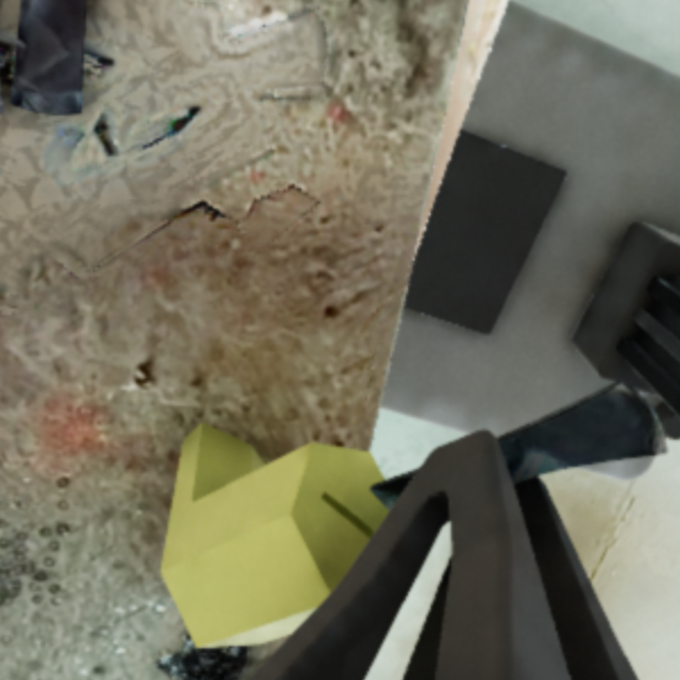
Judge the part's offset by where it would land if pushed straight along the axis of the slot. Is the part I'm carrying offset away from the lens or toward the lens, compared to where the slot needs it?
It's offset away from the lens.
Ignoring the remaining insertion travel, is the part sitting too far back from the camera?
Yes.
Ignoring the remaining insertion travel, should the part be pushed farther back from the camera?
No.
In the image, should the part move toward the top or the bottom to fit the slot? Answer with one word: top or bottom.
top
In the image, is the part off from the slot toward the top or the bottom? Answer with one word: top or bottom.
bottom
